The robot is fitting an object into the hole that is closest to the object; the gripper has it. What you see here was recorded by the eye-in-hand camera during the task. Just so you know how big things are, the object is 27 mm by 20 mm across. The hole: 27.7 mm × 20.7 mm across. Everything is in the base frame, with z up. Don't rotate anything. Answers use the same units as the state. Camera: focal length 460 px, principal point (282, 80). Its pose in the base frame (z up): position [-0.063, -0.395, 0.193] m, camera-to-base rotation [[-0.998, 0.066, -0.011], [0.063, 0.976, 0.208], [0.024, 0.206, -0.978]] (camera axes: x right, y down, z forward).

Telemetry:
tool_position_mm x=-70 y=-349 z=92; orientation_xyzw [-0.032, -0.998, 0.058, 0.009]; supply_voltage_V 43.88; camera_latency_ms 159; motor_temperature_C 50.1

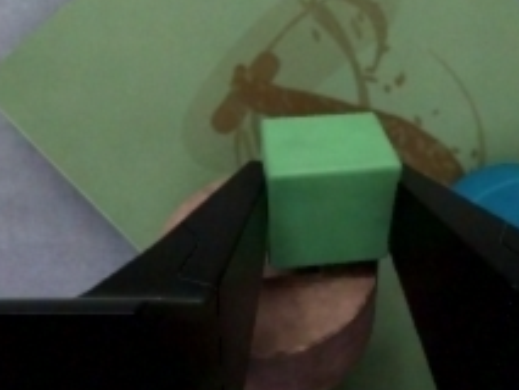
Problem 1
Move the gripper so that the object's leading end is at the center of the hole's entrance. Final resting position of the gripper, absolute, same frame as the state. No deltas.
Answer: x=-56 y=-343 z=85
